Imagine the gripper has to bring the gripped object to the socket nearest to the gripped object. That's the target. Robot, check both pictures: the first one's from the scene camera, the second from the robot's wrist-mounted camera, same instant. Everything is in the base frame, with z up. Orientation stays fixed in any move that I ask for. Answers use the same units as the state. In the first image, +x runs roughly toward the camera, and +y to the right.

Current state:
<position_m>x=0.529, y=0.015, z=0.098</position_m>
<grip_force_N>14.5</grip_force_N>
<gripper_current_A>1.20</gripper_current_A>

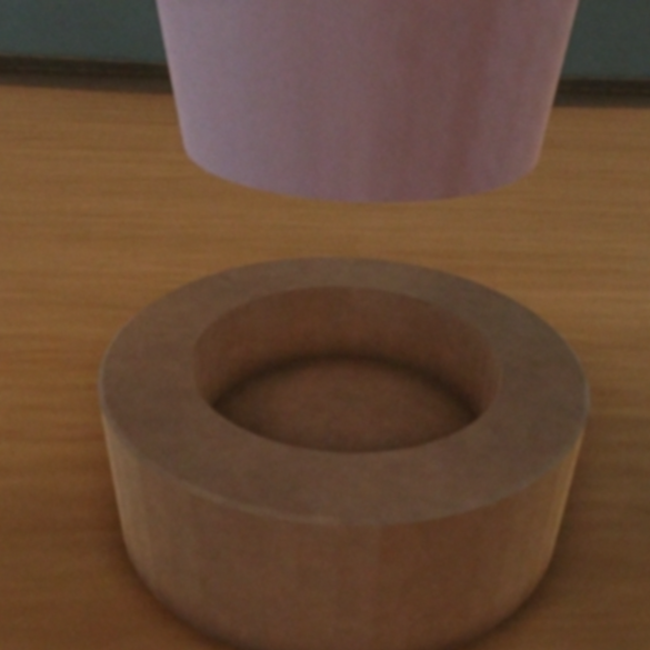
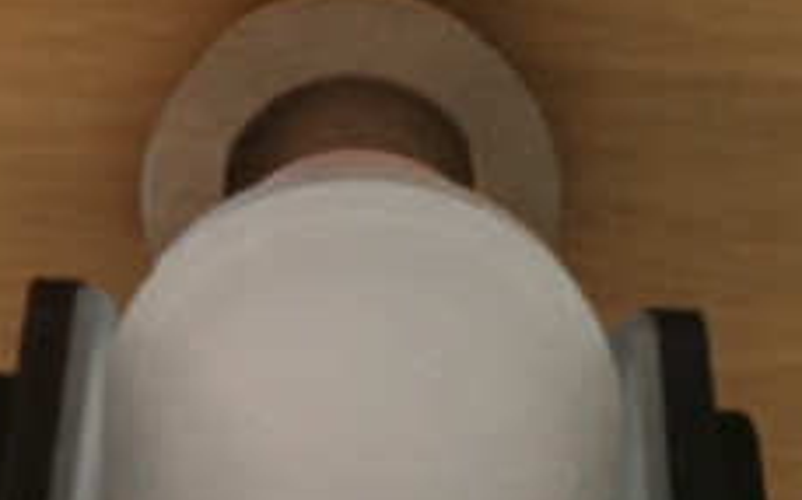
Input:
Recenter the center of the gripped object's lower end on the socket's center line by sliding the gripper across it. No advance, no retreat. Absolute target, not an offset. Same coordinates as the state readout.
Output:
x=0.525, y=0.014, z=0.098
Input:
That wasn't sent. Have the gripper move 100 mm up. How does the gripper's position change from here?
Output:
x=0.000, y=0.000, z=0.100
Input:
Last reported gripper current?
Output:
1.20 A
